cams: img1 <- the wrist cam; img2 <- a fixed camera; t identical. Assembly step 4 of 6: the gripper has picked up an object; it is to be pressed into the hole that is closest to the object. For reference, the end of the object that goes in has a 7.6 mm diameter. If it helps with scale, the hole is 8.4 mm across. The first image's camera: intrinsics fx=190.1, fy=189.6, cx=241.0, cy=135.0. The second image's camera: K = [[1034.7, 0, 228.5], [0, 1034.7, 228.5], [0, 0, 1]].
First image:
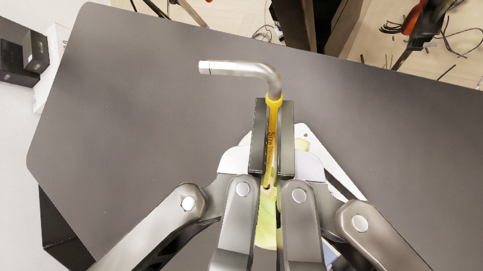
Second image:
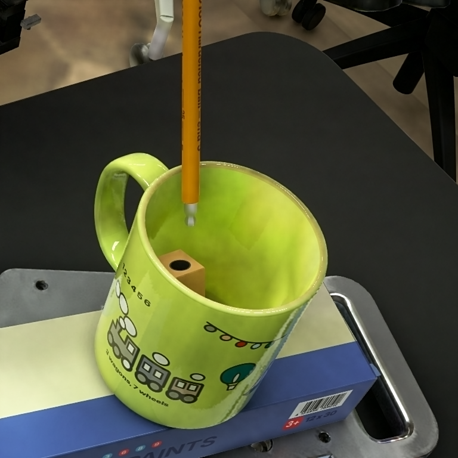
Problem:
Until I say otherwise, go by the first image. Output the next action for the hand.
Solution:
Tilt the object's rear end 6° to the left, pivoting on its leading end. Move the object 5.1 mm toward the top of the picture. Then slide it straight in.
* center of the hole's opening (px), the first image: (266, 186)
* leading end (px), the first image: (264, 185)
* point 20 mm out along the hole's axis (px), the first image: (265, 181)
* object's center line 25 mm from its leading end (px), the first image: (265, 178)
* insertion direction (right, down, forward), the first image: [0.19, 0.49, 0.85]
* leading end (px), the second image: (190, 225)
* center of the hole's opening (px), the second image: (180, 265)
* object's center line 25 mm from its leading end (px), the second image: (190, 170)
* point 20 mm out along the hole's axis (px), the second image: (179, 225)
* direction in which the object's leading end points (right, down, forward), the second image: [-0.02, 0.92, 0.39]
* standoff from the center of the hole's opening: 21.1 mm
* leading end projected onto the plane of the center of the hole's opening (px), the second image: (190, 267)
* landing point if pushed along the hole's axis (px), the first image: (266, 190)
